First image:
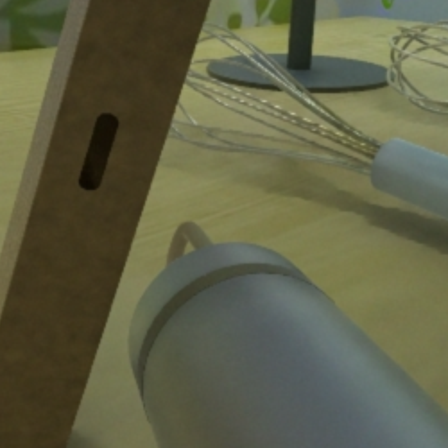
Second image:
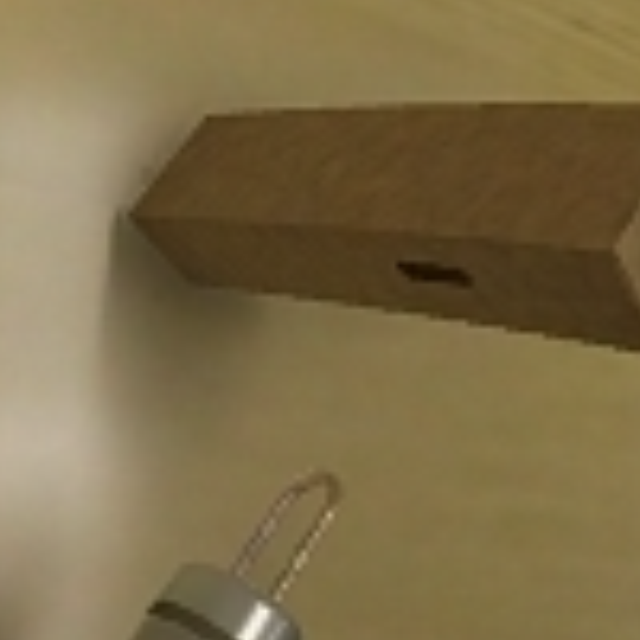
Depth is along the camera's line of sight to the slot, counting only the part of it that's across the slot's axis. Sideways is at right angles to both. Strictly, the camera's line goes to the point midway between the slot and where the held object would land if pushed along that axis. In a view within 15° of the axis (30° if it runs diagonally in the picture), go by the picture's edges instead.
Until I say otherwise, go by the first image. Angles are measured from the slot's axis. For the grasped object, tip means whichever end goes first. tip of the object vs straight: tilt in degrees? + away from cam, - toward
+4°

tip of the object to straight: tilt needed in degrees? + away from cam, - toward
-4°

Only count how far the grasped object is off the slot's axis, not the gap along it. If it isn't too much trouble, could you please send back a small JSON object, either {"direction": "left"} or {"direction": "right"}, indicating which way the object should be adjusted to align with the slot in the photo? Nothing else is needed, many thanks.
{"direction": "left"}

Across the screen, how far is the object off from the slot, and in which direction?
3.2 mm to the right

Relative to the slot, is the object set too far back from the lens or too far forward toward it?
Too far back from the lens, 6.6 mm.

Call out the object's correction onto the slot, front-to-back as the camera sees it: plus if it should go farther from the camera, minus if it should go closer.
-6.6 mm

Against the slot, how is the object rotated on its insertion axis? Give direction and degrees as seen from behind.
Anticlockwise 6°
